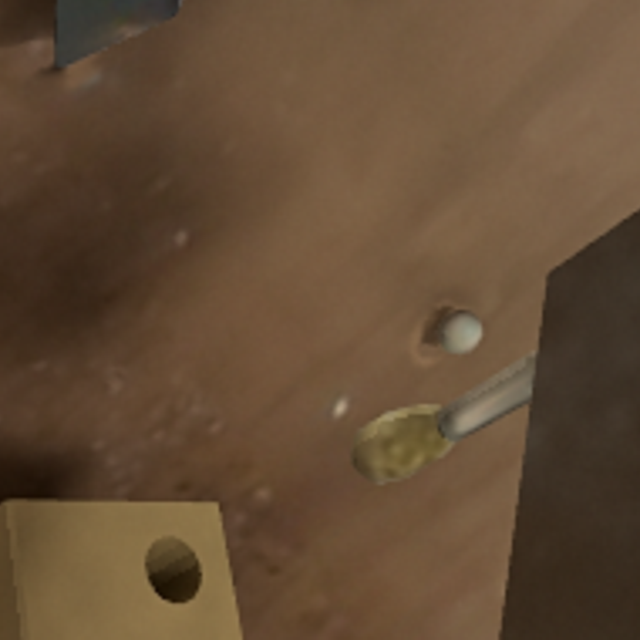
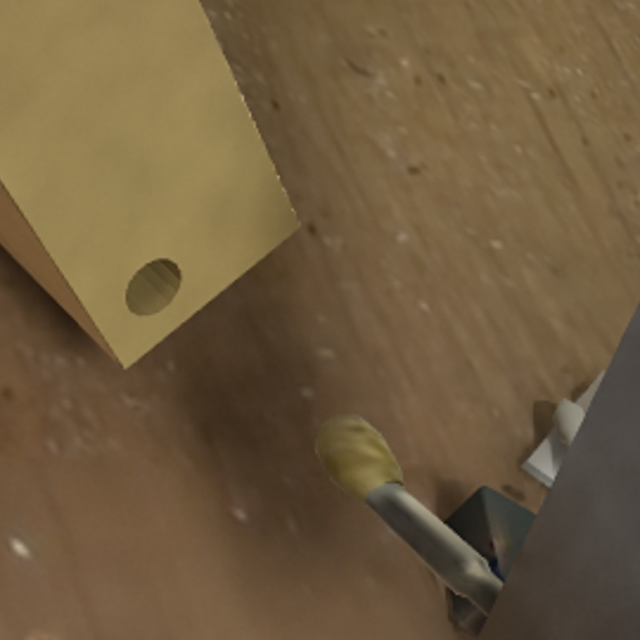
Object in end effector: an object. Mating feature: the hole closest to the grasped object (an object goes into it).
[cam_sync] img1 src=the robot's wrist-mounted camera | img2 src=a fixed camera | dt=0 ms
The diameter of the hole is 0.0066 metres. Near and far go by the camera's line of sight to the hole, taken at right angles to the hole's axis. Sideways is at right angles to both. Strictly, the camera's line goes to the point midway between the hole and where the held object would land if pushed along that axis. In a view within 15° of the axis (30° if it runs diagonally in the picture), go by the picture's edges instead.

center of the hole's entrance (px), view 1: (173, 570)
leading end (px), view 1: (361, 464)
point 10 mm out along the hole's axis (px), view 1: (241, 530)
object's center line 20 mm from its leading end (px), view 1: (523, 370)
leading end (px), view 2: (326, 427)
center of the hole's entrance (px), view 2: (153, 287)
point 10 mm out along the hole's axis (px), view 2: (208, 339)
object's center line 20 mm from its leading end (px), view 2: (472, 564)
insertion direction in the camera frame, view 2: [-0.56, -0.55, 0.62]
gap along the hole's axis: 27.7 mm
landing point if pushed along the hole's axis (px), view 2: (161, 274)
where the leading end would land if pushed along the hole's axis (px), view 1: (163, 578)
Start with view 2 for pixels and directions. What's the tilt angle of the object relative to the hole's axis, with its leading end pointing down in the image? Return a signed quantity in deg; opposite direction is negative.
0
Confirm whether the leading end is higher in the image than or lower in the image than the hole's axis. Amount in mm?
higher, 1.5 mm
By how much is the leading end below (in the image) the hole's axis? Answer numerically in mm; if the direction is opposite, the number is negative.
-1.5
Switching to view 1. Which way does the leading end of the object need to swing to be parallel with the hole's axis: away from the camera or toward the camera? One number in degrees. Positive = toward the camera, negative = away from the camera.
0
